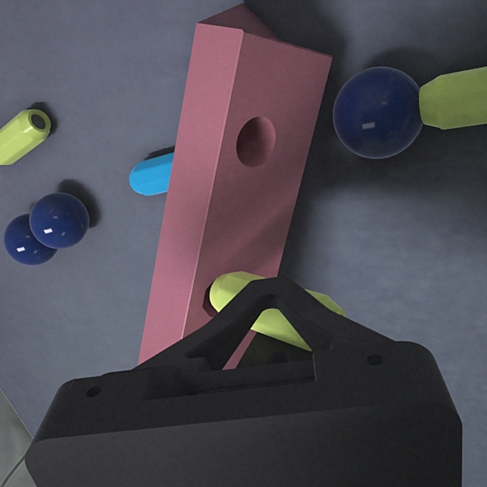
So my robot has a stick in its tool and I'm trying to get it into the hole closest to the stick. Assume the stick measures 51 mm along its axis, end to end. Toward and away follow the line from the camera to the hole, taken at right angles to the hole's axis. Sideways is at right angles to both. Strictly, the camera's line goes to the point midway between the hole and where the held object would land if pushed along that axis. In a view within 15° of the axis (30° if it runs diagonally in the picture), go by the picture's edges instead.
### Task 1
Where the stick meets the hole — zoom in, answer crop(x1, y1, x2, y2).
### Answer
crop(160, 240, 270, 350)
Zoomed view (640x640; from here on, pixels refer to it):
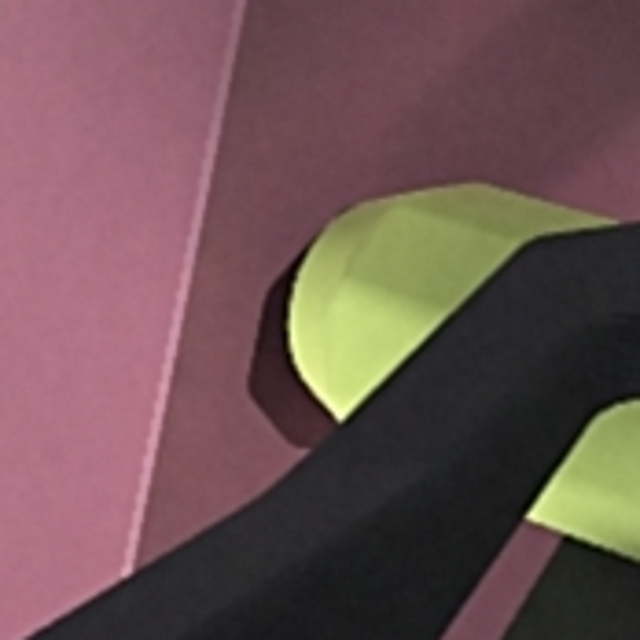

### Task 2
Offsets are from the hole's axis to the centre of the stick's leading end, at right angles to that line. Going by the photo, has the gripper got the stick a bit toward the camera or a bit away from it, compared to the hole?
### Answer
A bit toward the camera, 7.8 mm.

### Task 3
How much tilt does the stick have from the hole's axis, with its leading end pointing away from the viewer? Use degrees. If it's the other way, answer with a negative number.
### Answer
0
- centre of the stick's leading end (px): (359, 299)
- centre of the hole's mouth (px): (363, 323)
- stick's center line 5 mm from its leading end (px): (414, 317)
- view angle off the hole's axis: 48 degrees
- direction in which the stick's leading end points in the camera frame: [-0.75, -0.18, 0.64]
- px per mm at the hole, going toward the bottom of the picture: 14.4
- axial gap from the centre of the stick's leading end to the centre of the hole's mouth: 5.4 mm
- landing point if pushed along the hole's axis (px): (312, 264)
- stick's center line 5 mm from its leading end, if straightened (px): (404, 332)
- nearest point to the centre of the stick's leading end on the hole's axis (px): (410, 358)
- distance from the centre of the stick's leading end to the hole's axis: 7.9 mm
